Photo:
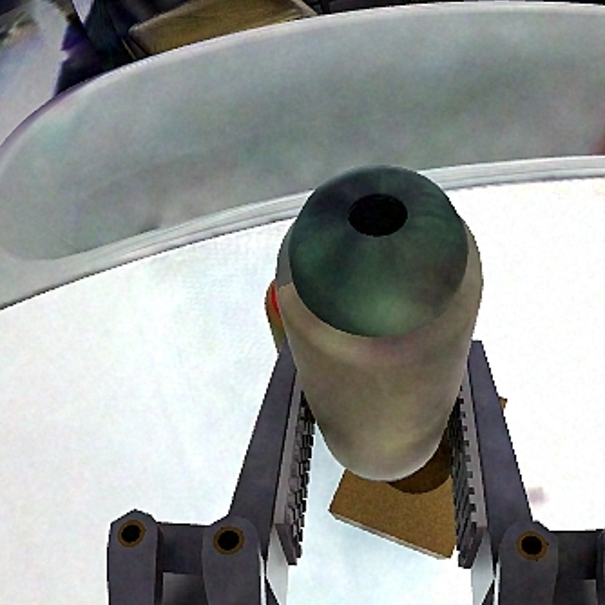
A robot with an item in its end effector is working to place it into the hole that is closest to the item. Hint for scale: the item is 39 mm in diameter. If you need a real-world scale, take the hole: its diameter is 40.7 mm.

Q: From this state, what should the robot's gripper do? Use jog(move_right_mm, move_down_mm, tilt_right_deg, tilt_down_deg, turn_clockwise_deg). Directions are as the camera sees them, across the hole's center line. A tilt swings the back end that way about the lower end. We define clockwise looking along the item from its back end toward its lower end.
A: jog(17.4, -8.4, 2, 0, 0)
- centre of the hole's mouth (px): (415, 452)
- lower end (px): (382, 426)
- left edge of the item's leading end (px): (327, 426)
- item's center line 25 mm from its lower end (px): (382, 405)
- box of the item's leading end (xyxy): [327, 374, 438, 481]
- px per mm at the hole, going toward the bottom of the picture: 2.0
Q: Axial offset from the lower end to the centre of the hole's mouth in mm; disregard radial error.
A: Unclear when looking along the axis: roughly 77 to 104 mm. A side view would settle it.
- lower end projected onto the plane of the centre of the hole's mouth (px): (379, 469)
